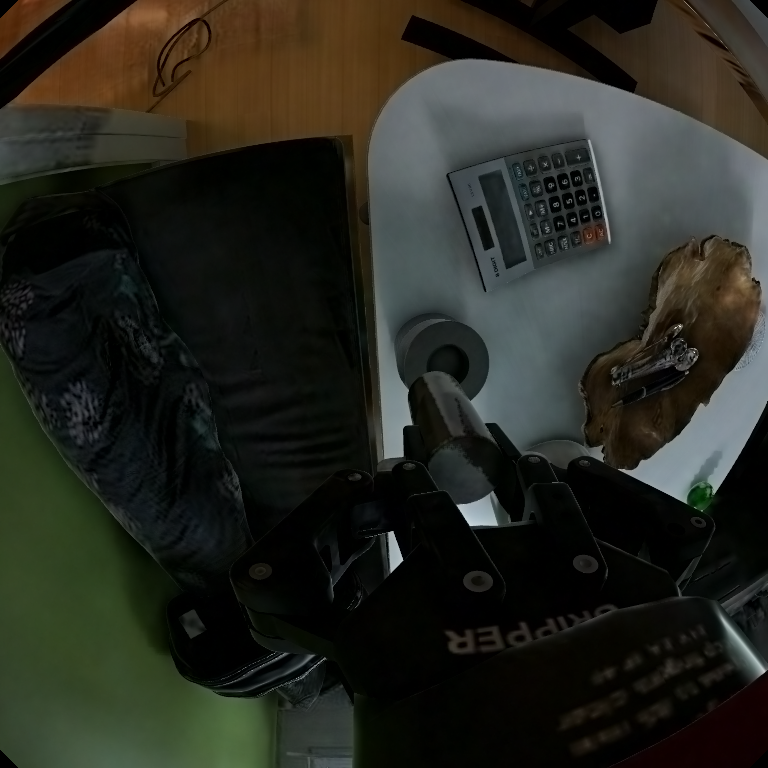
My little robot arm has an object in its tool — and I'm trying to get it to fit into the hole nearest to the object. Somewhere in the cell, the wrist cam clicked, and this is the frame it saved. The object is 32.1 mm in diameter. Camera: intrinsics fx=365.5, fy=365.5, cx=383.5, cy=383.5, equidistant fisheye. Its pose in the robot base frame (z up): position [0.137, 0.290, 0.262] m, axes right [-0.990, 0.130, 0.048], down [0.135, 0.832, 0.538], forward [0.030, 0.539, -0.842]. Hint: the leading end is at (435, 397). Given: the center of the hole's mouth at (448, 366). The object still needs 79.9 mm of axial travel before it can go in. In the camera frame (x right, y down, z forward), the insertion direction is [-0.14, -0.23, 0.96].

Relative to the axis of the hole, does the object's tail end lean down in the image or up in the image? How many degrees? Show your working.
Leading end at (435, 397)
50 mm back along its center line: (450, 435)
If it were straight, that would be at (464, 425)
The difference has a component of 9.7 px down in the image
At about 2.05 px/mm, that's 9.7 / 2.05 = 4.7 mm
Its tail end leans asin(4.7 / 50) = 5° that way, so its leading end points up in the image
=> Down, 5°
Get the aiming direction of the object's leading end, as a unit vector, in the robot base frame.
[0.00, 0.24, -0.97]
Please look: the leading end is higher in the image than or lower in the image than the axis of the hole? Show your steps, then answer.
Leading end at (435, 397), hole at (448, 366)
Gap along the axis ≈ 79.9 mm
Pushed straight in, it lands at (407, 370)
Its miss has a component of 3.4 px down in the image
Scale that way ≈ 1.23 px/mm
Offset = 3.4 / 1.23 = 2.8 mm
=> Lower
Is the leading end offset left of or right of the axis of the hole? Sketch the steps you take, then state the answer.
Leading end at (435, 397), hole at (448, 366)
Gap along the axis ≈ 79.9 mm
Pushed straight in, it lands at (407, 370)
Its miss has a component of 40.6 px left
Scale that way ≈ 1.21 px/mm
Offset = 40.6 / 1.21 = 33.6 mm
=> Left
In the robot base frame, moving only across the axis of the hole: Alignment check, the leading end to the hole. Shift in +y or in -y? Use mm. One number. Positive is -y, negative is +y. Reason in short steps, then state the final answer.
Move right ≈ 33.6 mm, along [-0.98, 0.17, -0.08]
Move down in the image ≈ -2.8 mm, along [0.14, 0.93, 0.33]
y: 33.6 × 0.17 + -2.8 × 0.93 = 3.1 mm
=> -3.1
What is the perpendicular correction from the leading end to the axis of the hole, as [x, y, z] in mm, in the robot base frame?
[-33.4, 3.3, -3.7]
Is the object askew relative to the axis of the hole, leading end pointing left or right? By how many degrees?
Right, 7°
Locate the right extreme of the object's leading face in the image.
(461, 397)
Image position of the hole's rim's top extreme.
(448, 344)
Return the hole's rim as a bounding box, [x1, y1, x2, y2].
[426, 344, 469, 388]
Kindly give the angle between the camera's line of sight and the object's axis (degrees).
22°
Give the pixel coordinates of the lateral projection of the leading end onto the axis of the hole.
(488, 390)
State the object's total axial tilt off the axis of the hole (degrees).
9°
